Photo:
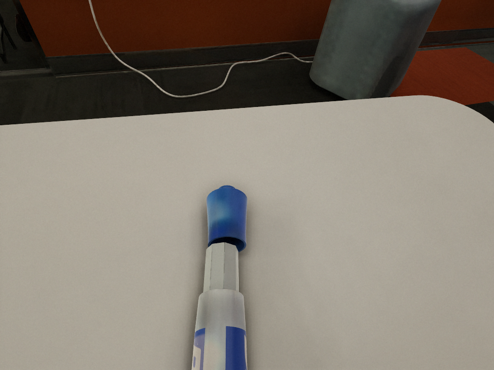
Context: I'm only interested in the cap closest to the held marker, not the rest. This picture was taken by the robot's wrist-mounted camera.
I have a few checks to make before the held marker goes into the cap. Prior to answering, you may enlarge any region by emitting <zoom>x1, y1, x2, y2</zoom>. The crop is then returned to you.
<zoom>170, 200, 310, 340</zoom>
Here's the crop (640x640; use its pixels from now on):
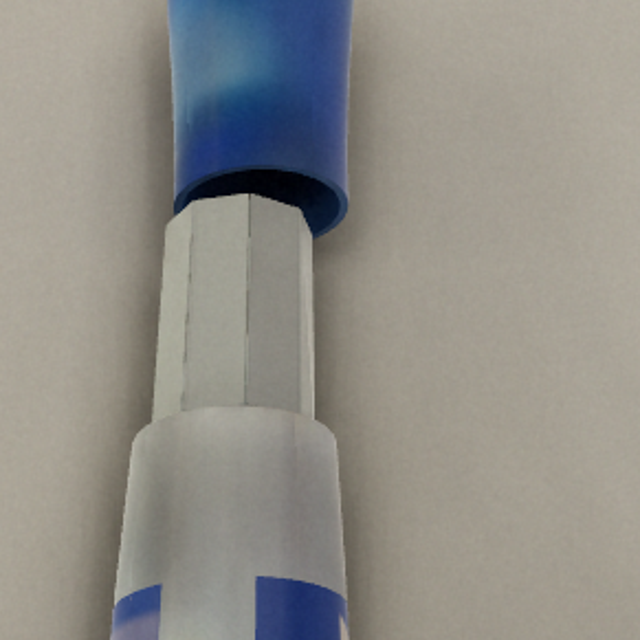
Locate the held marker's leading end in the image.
(239, 230)
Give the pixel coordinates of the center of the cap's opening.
(261, 208)
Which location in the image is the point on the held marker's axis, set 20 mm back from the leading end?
(233, 460)
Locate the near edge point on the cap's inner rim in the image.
(262, 168)
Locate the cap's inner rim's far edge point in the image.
(260, 245)
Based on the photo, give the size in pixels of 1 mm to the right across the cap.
11.1
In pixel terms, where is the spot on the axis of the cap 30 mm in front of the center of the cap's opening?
(261, 570)
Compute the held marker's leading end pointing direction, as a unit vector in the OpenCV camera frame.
[-0.04, -0.74, 0.67]
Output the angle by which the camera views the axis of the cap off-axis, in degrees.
62 deg
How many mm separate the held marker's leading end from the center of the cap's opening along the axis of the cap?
2.3 mm
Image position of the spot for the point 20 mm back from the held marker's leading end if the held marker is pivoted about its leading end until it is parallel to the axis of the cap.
(237, 463)
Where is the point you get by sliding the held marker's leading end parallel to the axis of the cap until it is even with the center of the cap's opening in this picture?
(239, 206)
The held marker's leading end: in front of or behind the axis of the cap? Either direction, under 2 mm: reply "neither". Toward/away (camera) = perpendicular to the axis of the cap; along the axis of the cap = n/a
neither
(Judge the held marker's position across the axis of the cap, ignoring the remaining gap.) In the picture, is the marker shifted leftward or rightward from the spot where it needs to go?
It's shifted leftward.
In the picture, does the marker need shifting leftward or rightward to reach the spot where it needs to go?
It needs shifting rightward.
